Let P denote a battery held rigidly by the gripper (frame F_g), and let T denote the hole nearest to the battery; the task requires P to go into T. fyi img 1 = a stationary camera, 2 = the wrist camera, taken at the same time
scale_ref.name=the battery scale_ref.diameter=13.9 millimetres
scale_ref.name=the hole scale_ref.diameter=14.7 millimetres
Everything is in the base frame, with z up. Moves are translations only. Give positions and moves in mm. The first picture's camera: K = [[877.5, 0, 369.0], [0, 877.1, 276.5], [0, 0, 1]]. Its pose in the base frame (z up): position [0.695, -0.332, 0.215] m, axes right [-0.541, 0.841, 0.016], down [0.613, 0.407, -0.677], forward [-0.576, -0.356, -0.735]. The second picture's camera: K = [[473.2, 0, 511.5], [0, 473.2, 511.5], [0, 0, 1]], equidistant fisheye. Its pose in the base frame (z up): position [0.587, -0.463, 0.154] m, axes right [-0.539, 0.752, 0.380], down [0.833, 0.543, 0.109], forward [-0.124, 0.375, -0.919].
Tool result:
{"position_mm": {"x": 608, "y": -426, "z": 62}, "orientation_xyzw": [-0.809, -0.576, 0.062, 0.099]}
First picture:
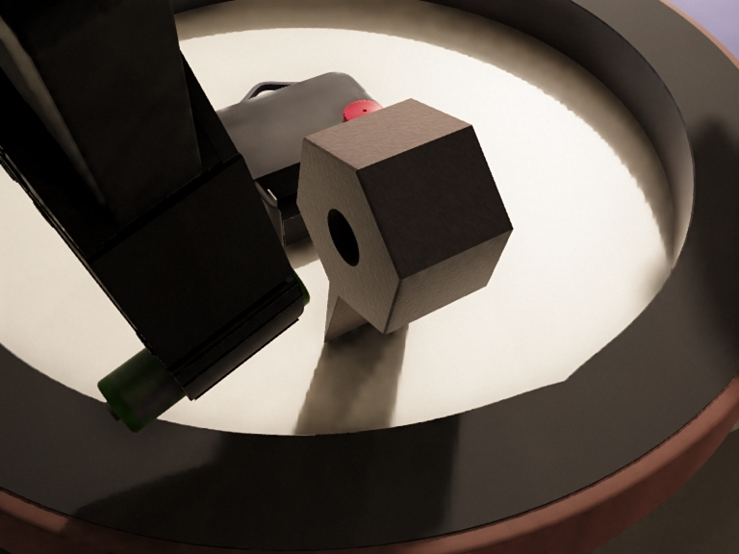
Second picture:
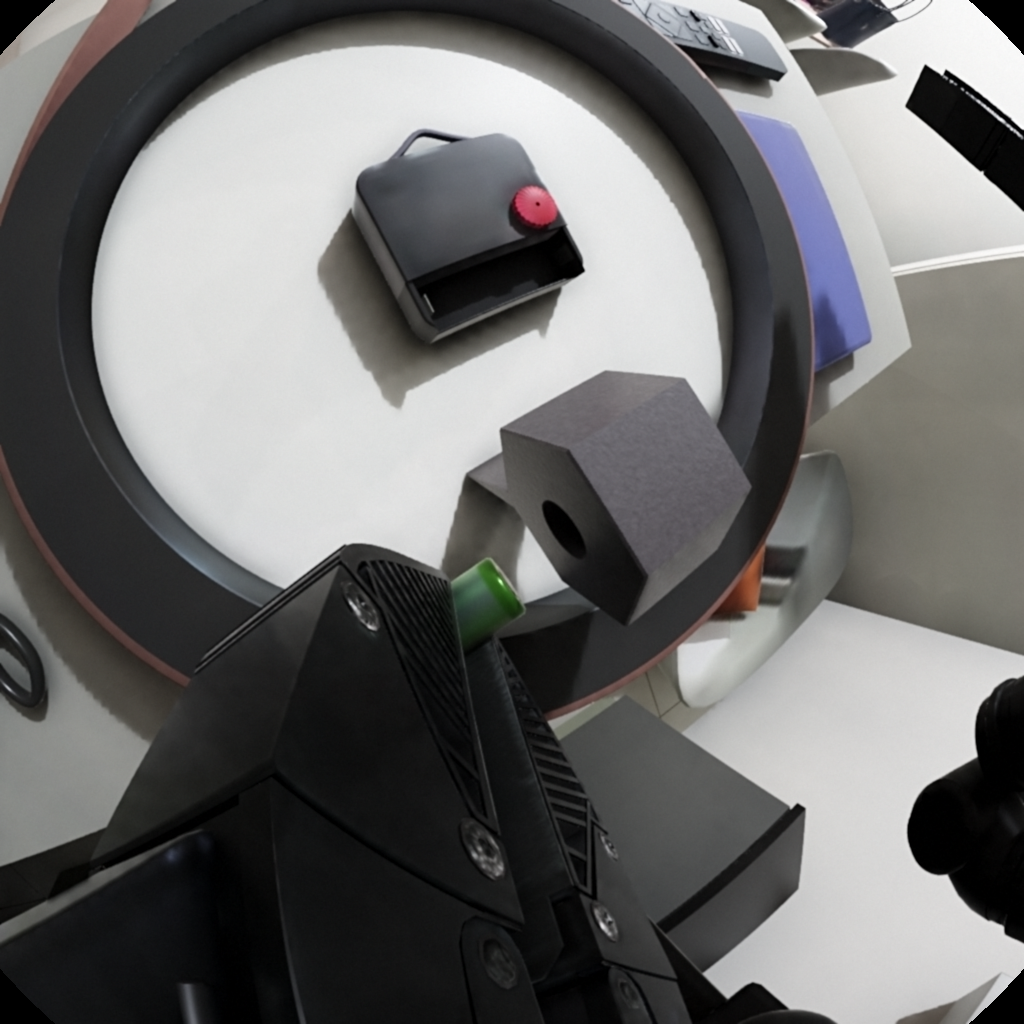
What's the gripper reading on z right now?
62 mm

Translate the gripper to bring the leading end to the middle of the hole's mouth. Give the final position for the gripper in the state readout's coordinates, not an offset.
{"x": 593, "y": -423, "z": 64}

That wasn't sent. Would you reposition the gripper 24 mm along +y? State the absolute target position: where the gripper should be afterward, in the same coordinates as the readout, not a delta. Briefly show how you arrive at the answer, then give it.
Now at {"x": 608, "y": -426, "z": 62}
Move by {"x": 0, "y": 24, "z": 0}
x: 608 + 0 = 608
y: -426 + 24 = -402
z: 62 + 0 = 62
=> {"x": 608, "y": -402, "z": 62}
